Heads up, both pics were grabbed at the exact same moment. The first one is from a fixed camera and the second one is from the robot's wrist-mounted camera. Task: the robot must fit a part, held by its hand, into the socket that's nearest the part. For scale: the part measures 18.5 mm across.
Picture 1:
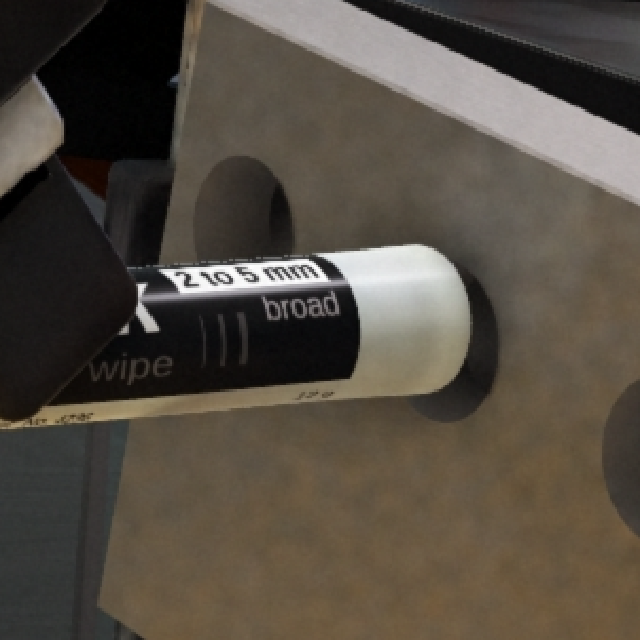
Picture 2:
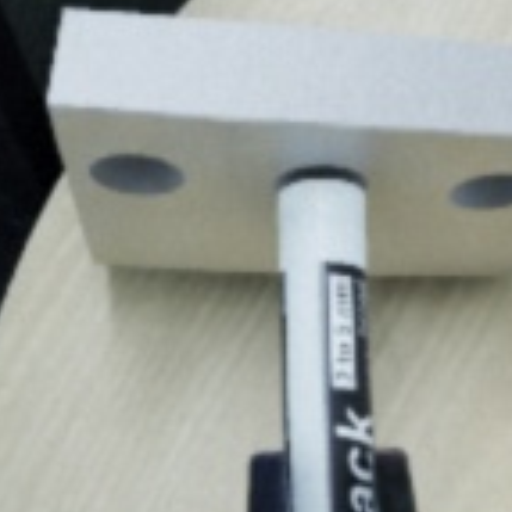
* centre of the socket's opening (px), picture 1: (440, 340)
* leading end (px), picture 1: (422, 319)
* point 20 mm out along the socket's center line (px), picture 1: (319, 352)
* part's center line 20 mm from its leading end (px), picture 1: (298, 329)
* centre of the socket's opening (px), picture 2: (320, 186)
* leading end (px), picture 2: (321, 195)
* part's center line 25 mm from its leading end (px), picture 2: (324, 309)
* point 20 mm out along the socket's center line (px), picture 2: (323, 273)
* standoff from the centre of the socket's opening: 4 mm
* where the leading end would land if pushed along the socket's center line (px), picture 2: (321, 180)
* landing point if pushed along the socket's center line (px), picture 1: (443, 317)
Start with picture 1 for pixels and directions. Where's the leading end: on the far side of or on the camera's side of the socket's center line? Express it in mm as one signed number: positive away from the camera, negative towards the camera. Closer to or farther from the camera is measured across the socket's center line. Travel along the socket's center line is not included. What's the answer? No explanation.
-1
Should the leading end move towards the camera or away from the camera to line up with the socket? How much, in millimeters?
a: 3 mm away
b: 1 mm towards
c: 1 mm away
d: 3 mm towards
c
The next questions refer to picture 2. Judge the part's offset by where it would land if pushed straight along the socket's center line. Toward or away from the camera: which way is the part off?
Toward the camera
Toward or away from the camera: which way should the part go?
Away from the camera
